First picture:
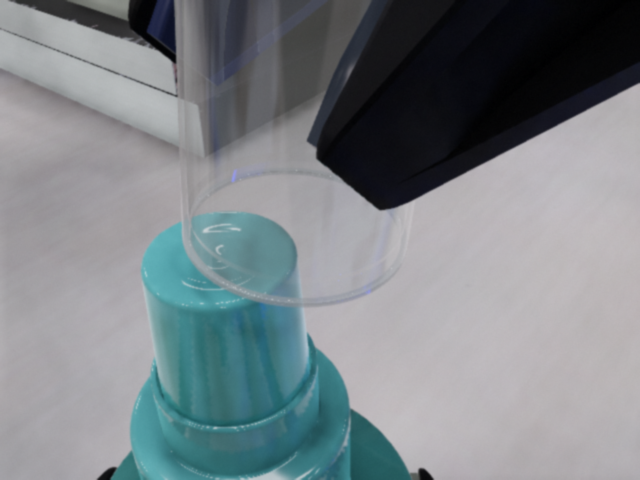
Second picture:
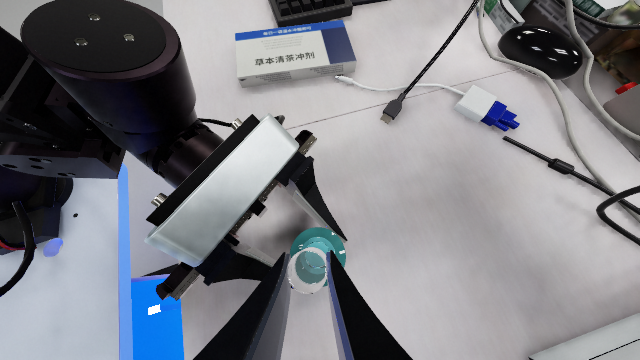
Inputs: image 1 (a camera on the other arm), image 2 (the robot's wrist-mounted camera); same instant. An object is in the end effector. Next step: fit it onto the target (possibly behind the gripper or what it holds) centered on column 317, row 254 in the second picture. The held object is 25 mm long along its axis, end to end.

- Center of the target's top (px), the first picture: (219, 252)
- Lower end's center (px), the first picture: (296, 229)
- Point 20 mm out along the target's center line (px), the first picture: (192, 38)
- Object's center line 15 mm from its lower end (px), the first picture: (307, 74)
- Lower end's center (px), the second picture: (311, 265)
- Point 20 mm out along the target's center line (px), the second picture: (316, 253)
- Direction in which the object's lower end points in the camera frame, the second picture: [0.05, 0.29, 0.96]
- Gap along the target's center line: 0.18 cm
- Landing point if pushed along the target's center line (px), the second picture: (311, 265)
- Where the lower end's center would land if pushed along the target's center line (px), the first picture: (296, 245)
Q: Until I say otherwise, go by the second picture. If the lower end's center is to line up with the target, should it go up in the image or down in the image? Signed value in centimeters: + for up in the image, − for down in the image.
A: 0.64
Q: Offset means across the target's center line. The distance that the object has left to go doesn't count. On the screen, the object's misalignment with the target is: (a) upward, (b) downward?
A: (b) downward
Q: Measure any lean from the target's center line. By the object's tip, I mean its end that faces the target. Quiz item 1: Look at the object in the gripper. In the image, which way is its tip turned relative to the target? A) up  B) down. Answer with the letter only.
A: A
